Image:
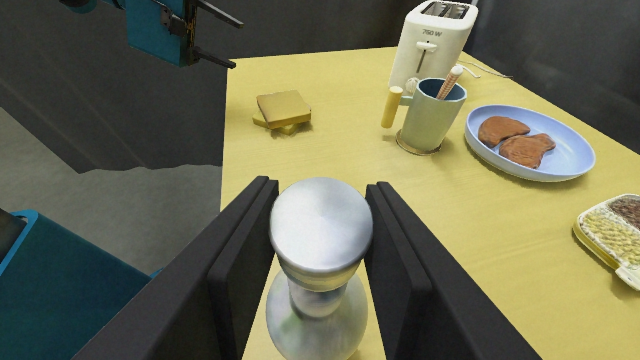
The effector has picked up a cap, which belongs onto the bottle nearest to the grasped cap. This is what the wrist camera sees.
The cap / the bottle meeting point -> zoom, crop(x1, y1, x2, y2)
crop(270, 190, 420, 340)
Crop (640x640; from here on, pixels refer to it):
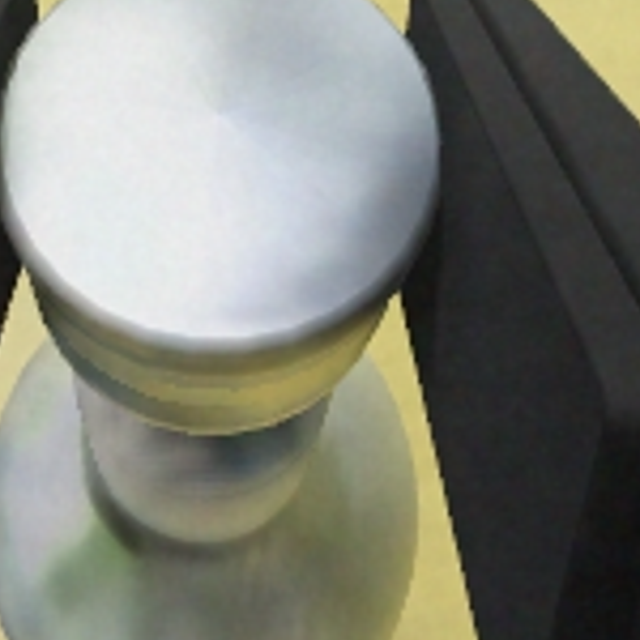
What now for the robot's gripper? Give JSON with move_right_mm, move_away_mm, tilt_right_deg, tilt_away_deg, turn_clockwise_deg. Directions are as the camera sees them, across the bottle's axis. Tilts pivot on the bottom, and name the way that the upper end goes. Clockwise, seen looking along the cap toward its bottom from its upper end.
{"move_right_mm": -0.4, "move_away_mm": 0.1, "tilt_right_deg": 0, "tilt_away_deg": 4, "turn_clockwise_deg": 0}
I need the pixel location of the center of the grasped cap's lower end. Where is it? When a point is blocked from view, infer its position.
(211, 242)
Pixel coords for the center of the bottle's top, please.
(204, 349)
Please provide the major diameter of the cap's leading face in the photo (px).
357
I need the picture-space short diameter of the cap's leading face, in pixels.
349
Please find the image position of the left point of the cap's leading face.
(33, 236)
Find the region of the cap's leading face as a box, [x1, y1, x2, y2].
[32, 86, 388, 437]
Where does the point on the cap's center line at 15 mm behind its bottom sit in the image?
(216, 163)
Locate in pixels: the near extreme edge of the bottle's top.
(199, 499)
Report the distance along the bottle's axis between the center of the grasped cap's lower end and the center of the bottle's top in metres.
0.0260 m
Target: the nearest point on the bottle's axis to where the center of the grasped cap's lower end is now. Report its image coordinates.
(207, 240)
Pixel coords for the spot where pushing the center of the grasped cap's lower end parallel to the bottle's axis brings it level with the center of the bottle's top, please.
(207, 350)
